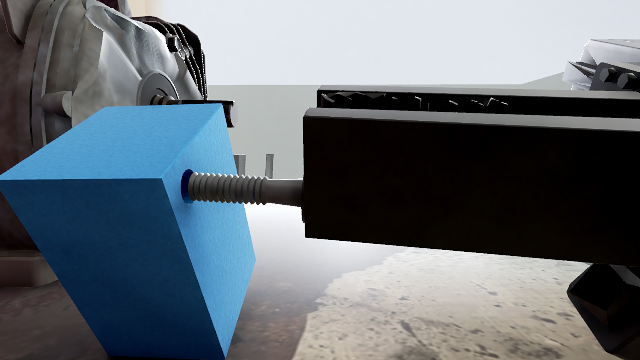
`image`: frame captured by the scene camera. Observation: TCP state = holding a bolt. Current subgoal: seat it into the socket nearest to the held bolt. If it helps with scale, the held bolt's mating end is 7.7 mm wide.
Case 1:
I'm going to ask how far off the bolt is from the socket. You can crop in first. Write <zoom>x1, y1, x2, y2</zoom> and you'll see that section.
<zoom>140, 140, 300, 300</zoom>
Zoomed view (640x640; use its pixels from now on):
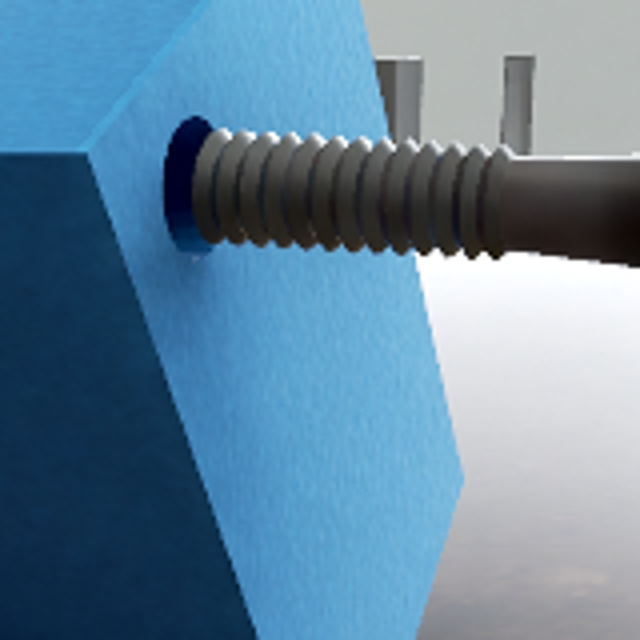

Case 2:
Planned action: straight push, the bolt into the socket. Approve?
No. Tilt the bolt's tail end 4° toward the top of the picture, pivoting on its leading end. Then guide it straight in.
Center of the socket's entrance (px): (196, 188)
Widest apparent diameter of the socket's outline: 144 px
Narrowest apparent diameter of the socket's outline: 66 px
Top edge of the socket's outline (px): (196, 115)
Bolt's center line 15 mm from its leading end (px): (437, 199)
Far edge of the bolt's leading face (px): (243, 186)
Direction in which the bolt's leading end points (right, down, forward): [-0.99, -0.06, 0.09]
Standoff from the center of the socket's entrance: 2 mm
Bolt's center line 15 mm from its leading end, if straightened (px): (437, 185)
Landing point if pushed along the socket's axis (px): (192, 187)
